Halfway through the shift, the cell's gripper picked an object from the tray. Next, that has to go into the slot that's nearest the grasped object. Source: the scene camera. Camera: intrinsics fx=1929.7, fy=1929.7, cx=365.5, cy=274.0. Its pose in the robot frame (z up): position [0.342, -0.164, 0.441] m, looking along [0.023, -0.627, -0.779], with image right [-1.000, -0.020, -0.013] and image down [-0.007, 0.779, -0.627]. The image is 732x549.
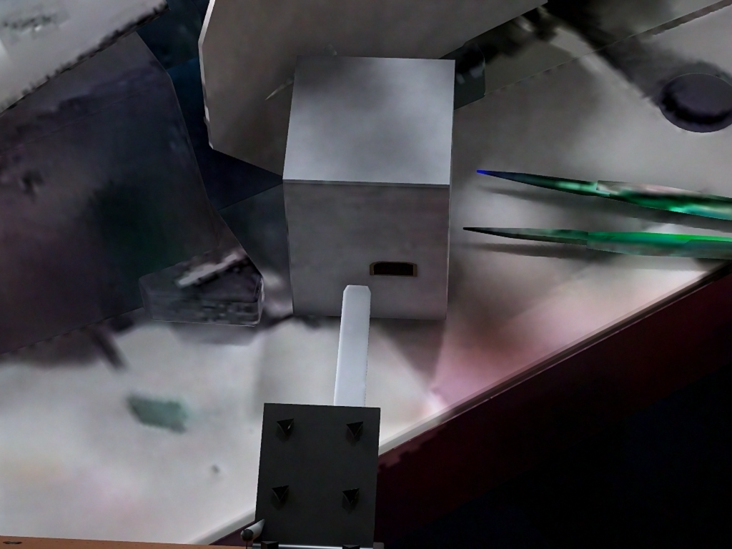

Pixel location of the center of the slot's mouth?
(393, 268)

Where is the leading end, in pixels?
(357, 286)

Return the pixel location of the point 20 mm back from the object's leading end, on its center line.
(353, 350)

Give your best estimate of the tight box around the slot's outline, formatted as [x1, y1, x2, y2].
[373, 262, 413, 275]

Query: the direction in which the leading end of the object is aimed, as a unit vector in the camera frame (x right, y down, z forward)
[0.05, -0.92, 0.38]

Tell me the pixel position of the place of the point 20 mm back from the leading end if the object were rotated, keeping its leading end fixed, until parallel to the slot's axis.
(353, 341)

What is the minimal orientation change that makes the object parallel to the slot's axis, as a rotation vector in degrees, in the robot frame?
[16, -1, 0]

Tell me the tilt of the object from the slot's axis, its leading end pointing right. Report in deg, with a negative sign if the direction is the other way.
-1

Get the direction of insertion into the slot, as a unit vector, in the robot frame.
[-0.04, -1.00, 0.00]

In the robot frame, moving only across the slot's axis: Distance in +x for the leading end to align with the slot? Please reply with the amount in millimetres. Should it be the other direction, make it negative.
-10

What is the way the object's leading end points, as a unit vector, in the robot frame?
[-0.04, -0.96, 0.28]

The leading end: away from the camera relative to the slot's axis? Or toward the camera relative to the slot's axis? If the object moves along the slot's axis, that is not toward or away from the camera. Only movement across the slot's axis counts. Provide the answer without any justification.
Toward

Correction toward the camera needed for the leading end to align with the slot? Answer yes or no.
No

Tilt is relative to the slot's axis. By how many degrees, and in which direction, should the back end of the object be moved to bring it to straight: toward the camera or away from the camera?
16°, toward the camera

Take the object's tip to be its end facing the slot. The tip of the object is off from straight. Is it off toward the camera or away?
toward
